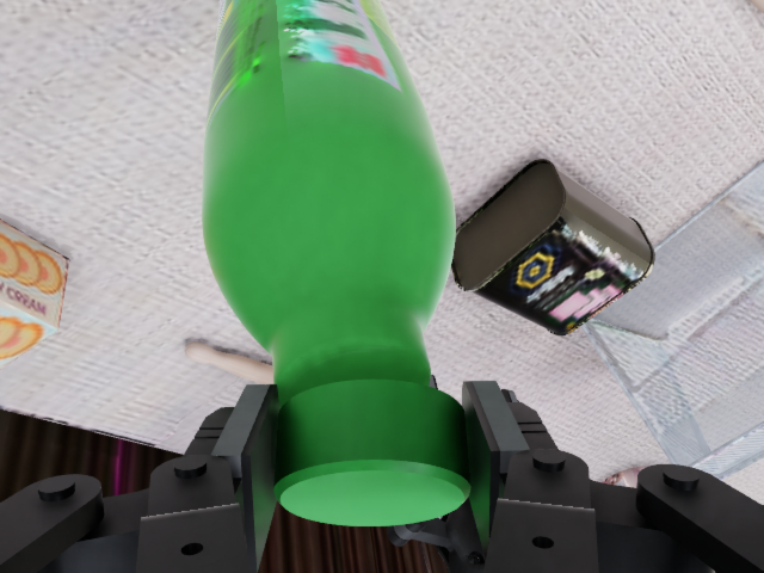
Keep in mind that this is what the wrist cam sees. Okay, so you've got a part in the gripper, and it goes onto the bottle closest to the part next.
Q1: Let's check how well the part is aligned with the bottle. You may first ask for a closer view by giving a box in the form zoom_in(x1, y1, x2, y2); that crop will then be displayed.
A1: zoom_in(230, 223, 580, 573)
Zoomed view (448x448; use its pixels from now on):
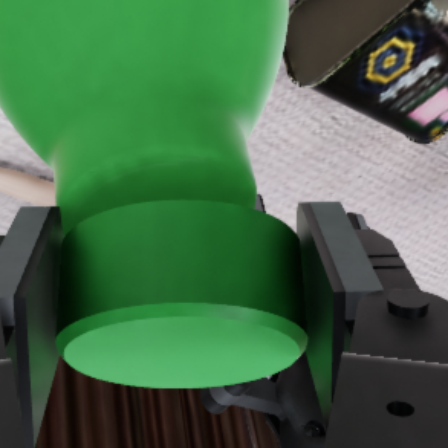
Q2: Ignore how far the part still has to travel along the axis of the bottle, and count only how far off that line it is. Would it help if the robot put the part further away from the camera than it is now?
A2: No
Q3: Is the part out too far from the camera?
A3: Yes
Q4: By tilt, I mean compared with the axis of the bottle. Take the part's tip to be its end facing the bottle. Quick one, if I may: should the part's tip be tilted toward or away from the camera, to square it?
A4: Away
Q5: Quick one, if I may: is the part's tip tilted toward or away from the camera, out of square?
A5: Toward
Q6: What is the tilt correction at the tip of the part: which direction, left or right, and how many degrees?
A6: Left, 8°
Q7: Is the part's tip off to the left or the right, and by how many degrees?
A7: The right, 8°
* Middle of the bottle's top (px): (159, 217)
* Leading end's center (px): (181, 252)
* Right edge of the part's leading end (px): (300, 248)
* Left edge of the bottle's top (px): (60, 233)
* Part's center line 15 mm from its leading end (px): (181, 340)
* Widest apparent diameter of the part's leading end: 238 px
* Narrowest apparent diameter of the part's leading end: 95 px
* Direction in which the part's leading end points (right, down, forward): [-0.01, -0.84, 0.55]
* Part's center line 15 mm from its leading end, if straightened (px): (194, 334)
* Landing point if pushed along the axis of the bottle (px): (177, 230)
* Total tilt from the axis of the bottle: 11 deg
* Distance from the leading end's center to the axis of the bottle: 5.4 mm
